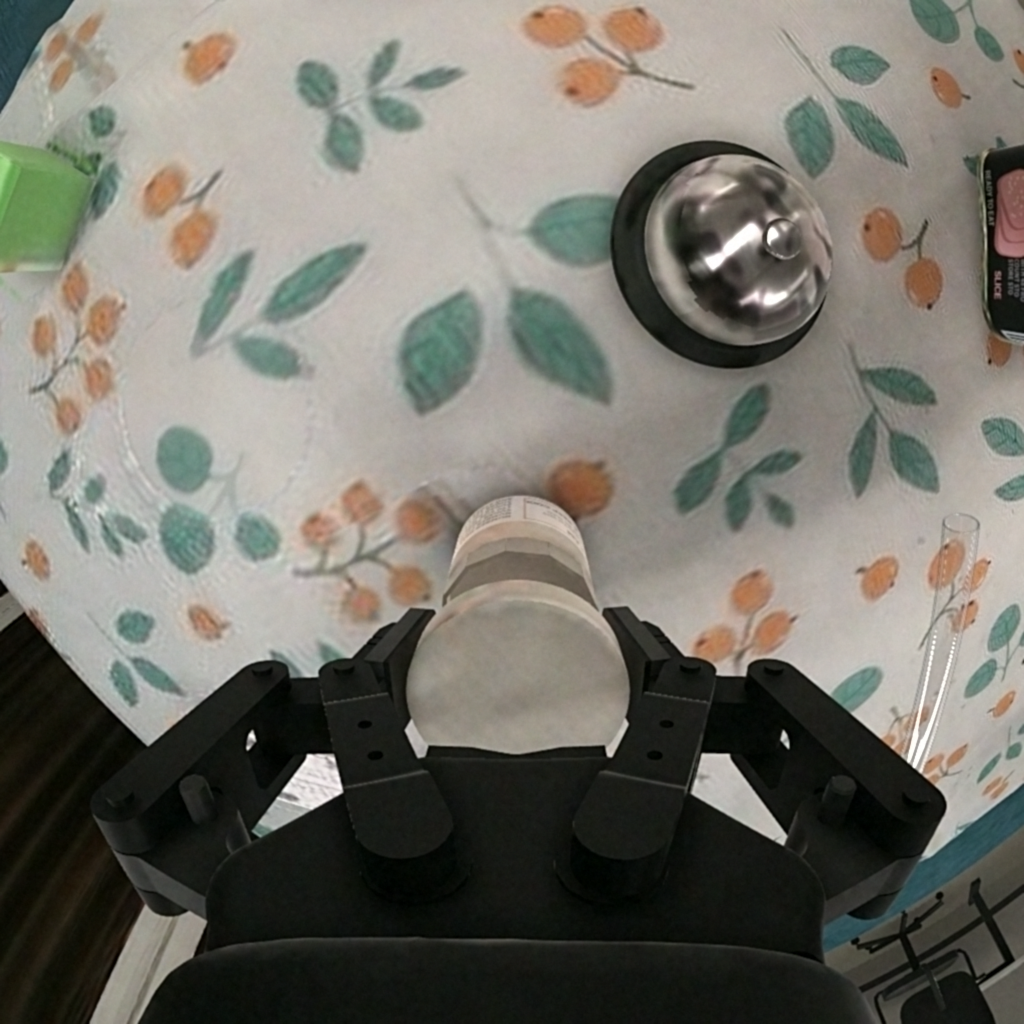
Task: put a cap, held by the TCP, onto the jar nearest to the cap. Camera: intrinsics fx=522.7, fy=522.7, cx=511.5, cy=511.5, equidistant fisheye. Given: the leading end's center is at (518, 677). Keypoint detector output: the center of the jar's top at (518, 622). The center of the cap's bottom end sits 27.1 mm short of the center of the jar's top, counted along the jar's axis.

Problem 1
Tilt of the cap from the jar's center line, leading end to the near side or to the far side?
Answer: far side
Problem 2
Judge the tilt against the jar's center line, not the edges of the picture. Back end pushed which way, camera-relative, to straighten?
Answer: Away from the camera.
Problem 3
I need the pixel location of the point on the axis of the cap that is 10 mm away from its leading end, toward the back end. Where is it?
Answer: (517, 697)
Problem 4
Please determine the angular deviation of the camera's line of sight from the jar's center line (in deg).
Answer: 33
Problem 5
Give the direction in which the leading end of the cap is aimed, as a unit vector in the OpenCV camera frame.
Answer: [0.02, -0.21, 0.98]
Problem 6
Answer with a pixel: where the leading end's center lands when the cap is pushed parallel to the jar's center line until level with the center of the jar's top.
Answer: (519, 621)
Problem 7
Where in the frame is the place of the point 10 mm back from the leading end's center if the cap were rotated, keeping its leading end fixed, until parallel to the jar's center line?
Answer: (517, 702)
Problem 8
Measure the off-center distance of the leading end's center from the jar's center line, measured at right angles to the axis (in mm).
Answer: 0.2
